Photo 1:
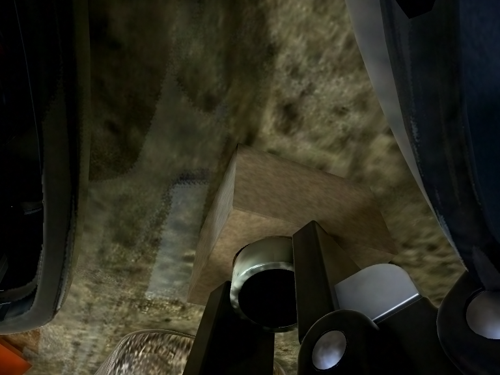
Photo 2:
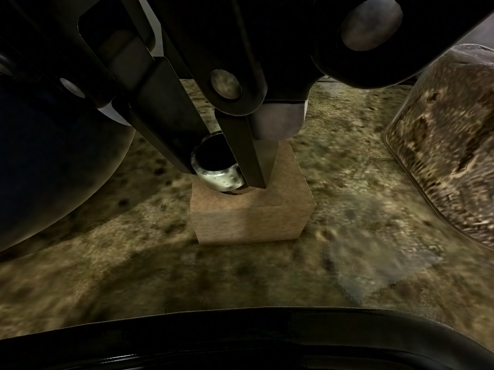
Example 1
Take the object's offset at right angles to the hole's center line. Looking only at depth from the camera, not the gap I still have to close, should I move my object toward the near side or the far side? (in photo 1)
Toward the far side.
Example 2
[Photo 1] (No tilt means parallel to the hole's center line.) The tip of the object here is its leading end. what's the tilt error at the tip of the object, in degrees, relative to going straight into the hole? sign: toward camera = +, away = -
-16°
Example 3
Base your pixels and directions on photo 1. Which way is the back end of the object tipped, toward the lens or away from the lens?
Toward the lens
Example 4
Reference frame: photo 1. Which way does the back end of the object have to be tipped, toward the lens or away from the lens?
Away from the lens
